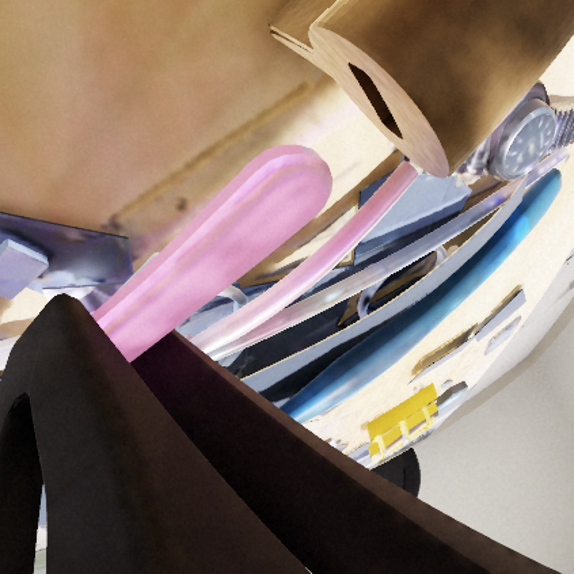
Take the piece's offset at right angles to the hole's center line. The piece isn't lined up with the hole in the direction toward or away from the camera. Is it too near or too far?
Too near
